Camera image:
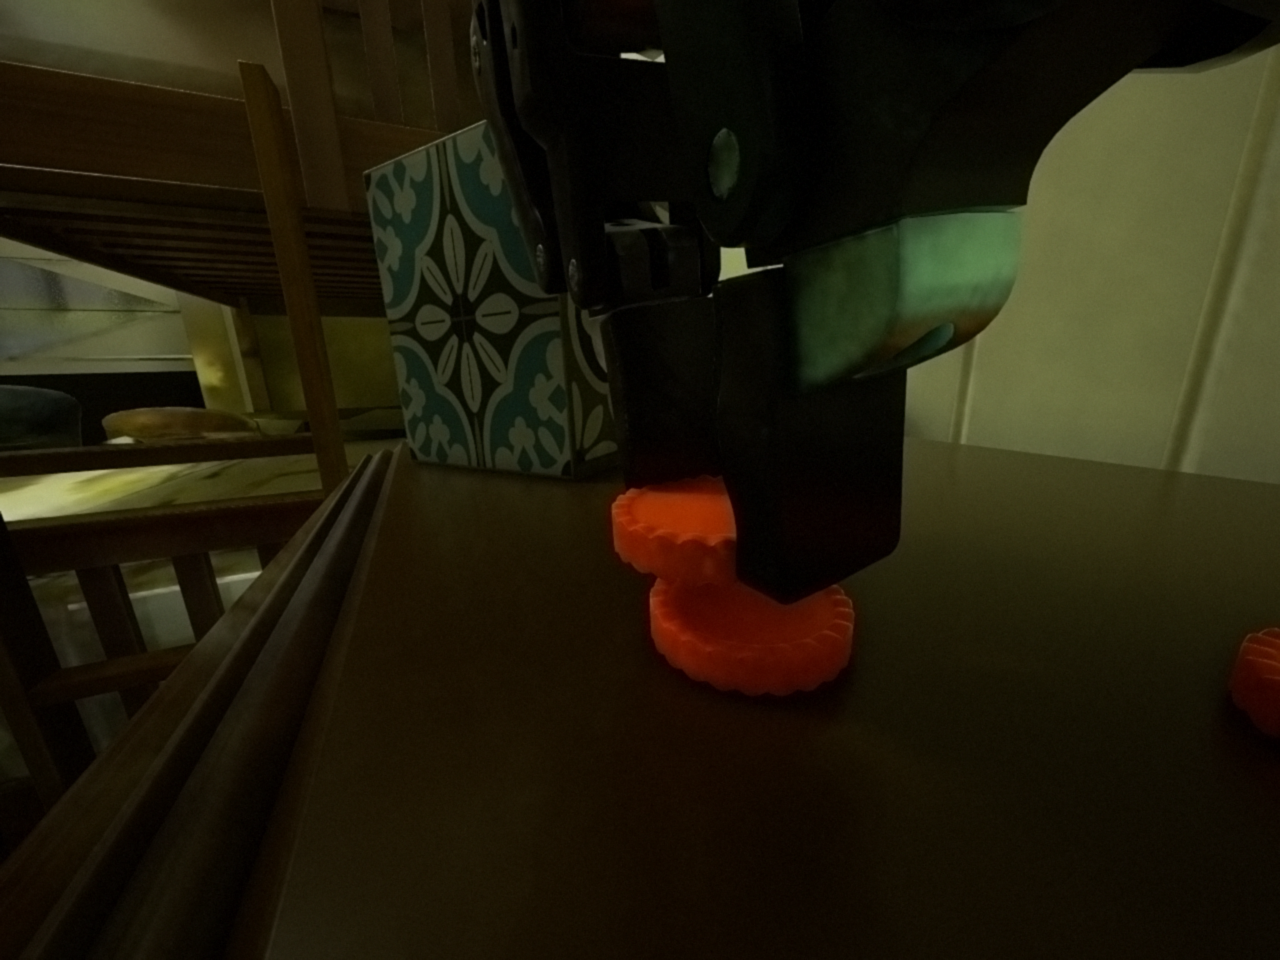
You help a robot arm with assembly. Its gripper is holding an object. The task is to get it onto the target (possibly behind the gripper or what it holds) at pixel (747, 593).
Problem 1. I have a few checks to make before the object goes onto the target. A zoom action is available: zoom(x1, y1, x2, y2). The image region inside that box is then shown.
zoom(550, 330, 1060, 840)
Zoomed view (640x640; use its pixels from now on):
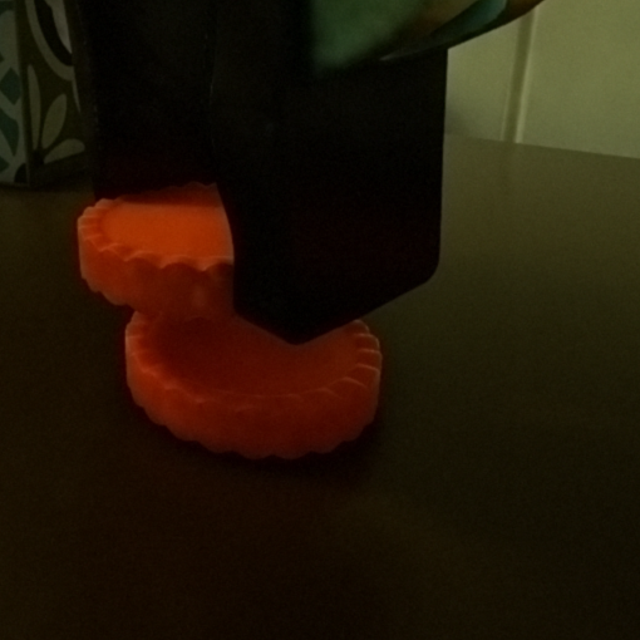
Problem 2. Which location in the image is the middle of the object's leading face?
(204, 262)
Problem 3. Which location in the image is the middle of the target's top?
(247, 330)
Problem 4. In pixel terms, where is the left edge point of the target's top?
(126, 323)
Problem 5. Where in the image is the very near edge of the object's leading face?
(197, 324)
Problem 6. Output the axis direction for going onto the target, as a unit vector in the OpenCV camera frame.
[0.04, 0.97, 0.25]
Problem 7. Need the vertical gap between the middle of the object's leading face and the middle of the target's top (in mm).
9.3 mm
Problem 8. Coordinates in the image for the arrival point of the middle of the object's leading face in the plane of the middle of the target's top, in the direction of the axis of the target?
(204, 328)
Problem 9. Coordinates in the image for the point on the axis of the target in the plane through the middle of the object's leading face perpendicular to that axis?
(248, 264)
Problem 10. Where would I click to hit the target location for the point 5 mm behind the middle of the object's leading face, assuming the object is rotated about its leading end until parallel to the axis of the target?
(204, 226)
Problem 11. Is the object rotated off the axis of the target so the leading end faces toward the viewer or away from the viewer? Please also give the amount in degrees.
Away, 1°
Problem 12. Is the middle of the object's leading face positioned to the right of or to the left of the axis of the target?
Left
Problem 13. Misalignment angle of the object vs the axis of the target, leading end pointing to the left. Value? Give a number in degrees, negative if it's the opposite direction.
-1
